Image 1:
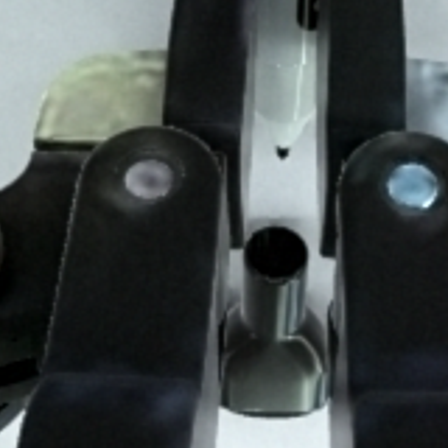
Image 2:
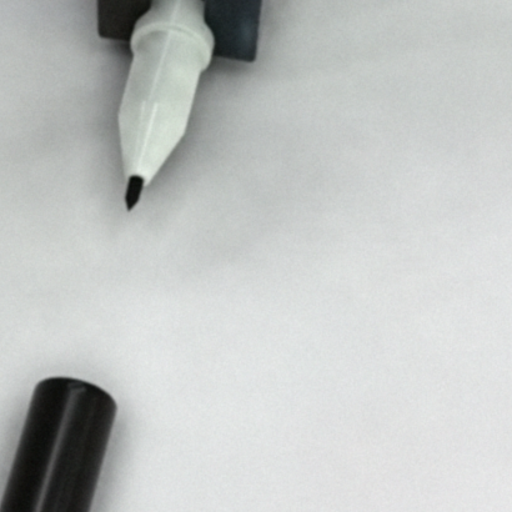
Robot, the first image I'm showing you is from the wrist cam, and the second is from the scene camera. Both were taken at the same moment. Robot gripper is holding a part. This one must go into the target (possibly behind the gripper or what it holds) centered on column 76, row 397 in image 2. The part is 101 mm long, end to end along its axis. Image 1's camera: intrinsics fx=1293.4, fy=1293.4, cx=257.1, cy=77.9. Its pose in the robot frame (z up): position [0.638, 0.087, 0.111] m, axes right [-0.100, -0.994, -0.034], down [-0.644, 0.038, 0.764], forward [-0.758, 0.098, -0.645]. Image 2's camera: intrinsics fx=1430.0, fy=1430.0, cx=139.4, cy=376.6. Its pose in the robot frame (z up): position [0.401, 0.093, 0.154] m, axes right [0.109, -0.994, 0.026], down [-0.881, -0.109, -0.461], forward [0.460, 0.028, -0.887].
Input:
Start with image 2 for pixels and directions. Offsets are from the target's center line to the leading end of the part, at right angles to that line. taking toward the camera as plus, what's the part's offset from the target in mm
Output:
+2 mm
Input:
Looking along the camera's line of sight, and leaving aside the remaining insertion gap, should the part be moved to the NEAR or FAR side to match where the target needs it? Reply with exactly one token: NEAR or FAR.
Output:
FAR
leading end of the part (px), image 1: x=282, y=161
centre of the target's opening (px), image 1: x=276, y=252
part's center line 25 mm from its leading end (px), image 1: x=285, y=37
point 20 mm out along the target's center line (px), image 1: x=279, y=172
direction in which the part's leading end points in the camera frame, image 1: [0.00, 0.64, 0.77]
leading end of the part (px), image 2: x=128, y=212
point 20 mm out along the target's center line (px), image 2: x=115, y=255
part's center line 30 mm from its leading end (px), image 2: x=176, y=27
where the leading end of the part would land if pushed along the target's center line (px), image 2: x=78, y=390
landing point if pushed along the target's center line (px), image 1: x=277, y=263
